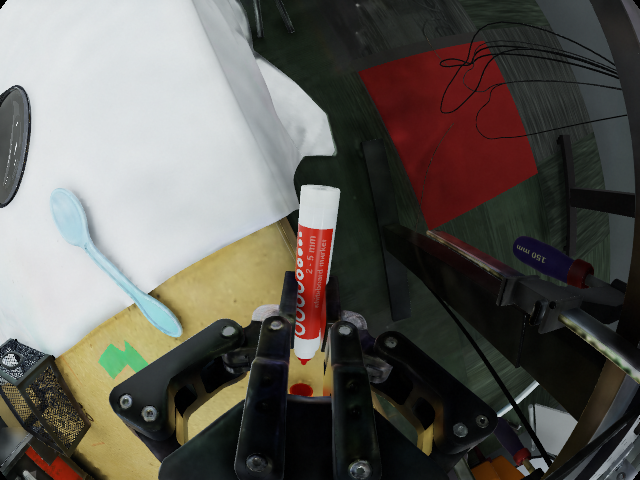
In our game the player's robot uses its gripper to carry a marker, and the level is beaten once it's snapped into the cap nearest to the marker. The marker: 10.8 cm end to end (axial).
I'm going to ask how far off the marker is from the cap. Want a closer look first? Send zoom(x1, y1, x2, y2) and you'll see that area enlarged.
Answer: zoom(220, 260, 370, 410)
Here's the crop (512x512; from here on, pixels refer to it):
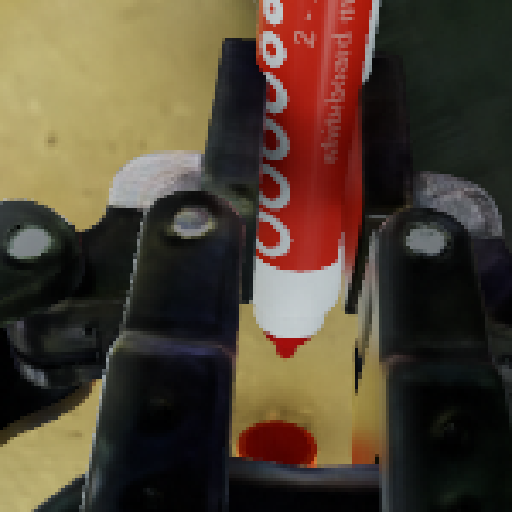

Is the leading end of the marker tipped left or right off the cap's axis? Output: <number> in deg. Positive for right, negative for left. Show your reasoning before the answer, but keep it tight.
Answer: Leading end at (285, 353)
50 mm back along its center line: (307, 125)
If it were straight, that would be at (304, 107)
The difference has a component of 4.4 px right
At about 6.27 px/mm, that's 4.4 / 6.27 = 0.7 mm
Its back end leans asin(0.7 / 50) = 1° that way, so its leading end points left
Final answer: -1

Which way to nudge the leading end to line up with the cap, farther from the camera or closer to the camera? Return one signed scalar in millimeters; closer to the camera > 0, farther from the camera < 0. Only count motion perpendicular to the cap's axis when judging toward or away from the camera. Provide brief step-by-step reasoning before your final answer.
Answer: Leading end at (285, 353), cap at (277, 445)
Gap along the axis ≈ 27.7 mm
Pushed straight in, it lands at (278, 458)
Its miss has a component of 12.8 px closer to the camera
Scale that way ≈ 3.24 px/mm
Offset = 12.8 / 3.24 = 4.0 mm
Final answer: -4.0

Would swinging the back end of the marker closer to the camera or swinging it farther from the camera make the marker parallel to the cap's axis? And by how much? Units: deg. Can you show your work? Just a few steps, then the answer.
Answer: If it were straight, the marker would be seen about 53° from end-on
It's seen about 45° from end-on
Its back end leans 53 - 45 = 8° closer to the camera, so its leading end points farther from the camera
Final answer: Farther, 8°

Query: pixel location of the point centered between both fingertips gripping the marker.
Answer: (309, 93)

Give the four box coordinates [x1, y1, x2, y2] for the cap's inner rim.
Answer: [244, 424, 310, 467]

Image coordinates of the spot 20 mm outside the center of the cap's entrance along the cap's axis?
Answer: (282, 371)

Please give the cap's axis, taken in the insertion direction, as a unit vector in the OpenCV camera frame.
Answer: [-0.08, 0.98, 0.19]

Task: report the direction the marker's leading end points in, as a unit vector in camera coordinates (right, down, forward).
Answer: [-0.10, 0.94, 0.32]

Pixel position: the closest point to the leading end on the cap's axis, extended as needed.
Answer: (285, 340)
